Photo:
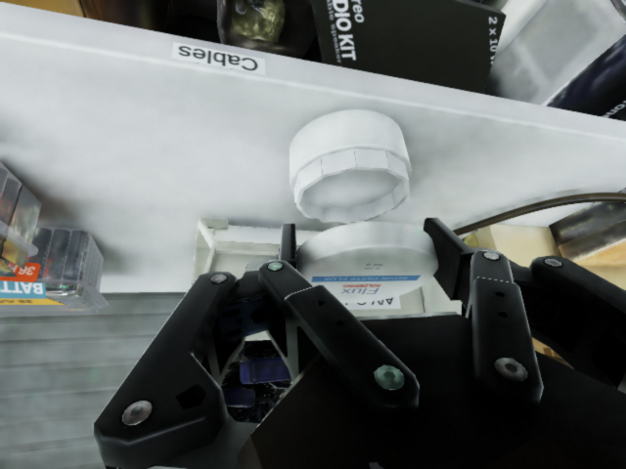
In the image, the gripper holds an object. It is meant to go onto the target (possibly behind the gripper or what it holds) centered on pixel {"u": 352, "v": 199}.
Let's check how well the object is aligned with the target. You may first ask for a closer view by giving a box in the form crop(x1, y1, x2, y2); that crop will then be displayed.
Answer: crop(230, 130, 470, 370)
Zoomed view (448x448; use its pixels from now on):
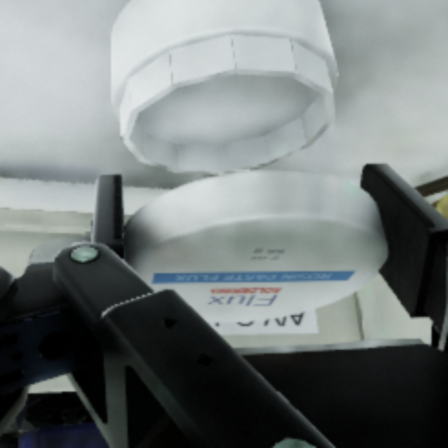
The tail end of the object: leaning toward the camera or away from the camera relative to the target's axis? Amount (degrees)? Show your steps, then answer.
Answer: Leading end at (246, 234)
10 mm back along its center line: (251, 271)
If it were straight, that would be at (251, 272)
The difference has a component of 1.4 px toward the camera
At about 1.06 px/mm, that's 1.4 / 1.06 = 1.3 mm
Its tail end leans asin(1.3 / 10) = 7° that way, so its leading end points away from the camera
Final answer: toward, 7°
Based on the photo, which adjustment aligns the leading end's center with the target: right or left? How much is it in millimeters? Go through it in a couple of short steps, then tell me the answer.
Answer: Leading end at (246, 234), target at (228, 130)
Gap along the axis ≈ 29.5 mm
Pushed straight on, it lands at (231, 130)
Its miss has a component of 2.6 px right
Scale that way ≈ 3.75 px/mm
Offset = 2.6 / 3.75 = 0.7 mm
Final answer: left, 0.7 mm
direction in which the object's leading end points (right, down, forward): [-0.06, -0.86, 0.50]
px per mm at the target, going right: 3.8
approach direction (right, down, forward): [-0.08, -0.92, 0.39]
